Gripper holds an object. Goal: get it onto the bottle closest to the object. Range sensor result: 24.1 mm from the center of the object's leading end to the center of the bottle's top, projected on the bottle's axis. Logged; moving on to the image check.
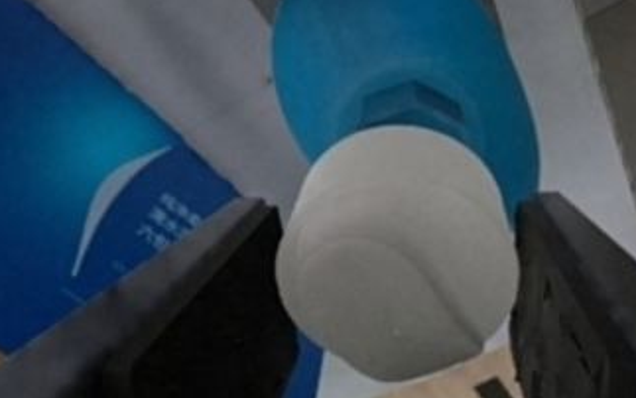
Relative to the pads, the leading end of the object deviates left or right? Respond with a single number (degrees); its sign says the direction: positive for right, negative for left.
0
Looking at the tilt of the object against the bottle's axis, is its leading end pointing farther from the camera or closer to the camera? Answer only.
closer
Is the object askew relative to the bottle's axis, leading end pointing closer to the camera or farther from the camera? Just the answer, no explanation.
closer
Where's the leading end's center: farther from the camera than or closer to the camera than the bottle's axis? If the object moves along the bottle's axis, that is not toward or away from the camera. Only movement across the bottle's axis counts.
closer
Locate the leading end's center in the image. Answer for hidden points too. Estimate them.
(401, 225)
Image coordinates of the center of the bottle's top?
(410, 171)
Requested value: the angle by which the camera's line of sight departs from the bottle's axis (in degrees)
24
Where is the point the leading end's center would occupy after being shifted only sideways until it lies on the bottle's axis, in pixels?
(413, 237)
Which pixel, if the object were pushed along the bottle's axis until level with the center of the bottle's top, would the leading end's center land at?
(400, 160)
